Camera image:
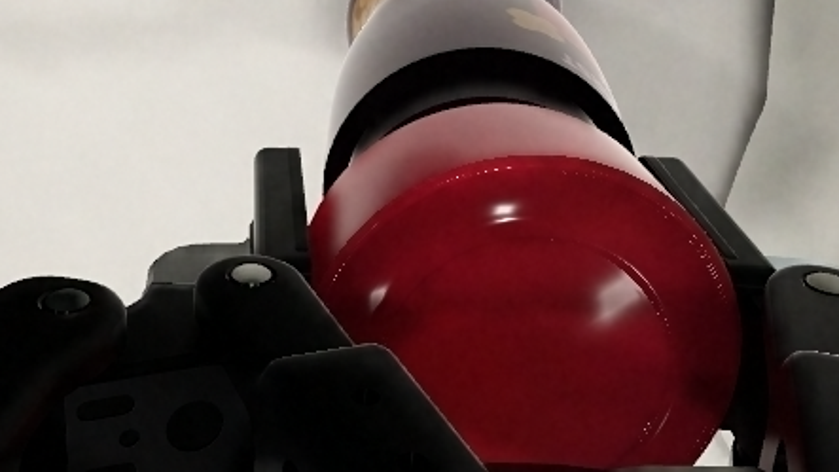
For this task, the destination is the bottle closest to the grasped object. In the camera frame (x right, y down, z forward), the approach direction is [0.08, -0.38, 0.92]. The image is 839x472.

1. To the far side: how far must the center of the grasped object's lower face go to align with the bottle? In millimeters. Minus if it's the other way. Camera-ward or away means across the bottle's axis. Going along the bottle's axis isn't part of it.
3.3

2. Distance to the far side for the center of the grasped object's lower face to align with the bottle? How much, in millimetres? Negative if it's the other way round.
3.3

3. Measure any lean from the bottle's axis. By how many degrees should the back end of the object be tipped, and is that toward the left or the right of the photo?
7°, toward the left.

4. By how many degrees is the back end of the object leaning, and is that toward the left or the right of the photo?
7°, toward the right.

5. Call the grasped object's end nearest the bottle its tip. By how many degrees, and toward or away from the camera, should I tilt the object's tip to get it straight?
4 degrees, toward the camera.

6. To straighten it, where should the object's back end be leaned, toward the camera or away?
It should be leaned away from the camera.
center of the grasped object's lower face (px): [487, 286]
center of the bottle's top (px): [483, 229]
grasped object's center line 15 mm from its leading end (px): [511, 341]
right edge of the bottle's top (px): [630, 210]
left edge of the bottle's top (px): [342, 247]
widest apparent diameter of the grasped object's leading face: 387 px
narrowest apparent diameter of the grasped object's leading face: 347 px
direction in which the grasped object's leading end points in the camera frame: [-0.02, -0.30, 0.95]
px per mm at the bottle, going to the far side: 6.0
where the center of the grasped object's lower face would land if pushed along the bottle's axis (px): [476, 209]
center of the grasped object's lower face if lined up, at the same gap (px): [495, 308]
